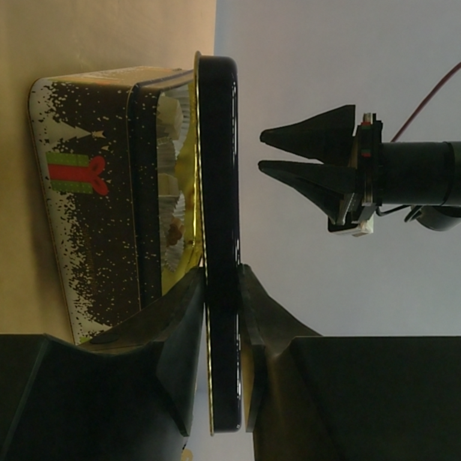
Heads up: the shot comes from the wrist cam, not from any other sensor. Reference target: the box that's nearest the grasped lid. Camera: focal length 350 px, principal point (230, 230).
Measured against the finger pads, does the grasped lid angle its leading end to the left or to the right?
left
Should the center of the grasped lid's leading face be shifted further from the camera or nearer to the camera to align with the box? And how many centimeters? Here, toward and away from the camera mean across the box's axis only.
Hard to tell from this view: probably between 2.10 cm further and 3.90 cm further. I'd look again from closer, or from another side.
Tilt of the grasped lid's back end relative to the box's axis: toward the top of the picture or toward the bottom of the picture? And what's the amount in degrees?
up, 6°
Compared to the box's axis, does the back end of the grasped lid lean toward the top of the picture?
yes
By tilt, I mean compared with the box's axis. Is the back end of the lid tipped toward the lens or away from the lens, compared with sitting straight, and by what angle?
Away from the lens, 4°
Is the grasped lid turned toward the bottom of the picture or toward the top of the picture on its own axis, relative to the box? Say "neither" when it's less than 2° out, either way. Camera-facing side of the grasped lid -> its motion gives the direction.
up
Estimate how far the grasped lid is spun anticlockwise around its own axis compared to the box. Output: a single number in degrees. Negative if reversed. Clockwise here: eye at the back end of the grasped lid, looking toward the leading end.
-11
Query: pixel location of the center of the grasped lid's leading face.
(209, 225)
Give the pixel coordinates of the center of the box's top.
(191, 204)
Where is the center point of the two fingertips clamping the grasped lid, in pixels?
(219, 259)
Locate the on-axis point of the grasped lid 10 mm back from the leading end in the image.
(225, 225)
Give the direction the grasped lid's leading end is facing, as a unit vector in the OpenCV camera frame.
[-1.00, 0.02, -0.01]
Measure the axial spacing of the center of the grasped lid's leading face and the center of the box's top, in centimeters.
1.87 cm
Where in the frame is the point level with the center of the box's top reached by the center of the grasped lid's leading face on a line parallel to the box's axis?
(180, 222)
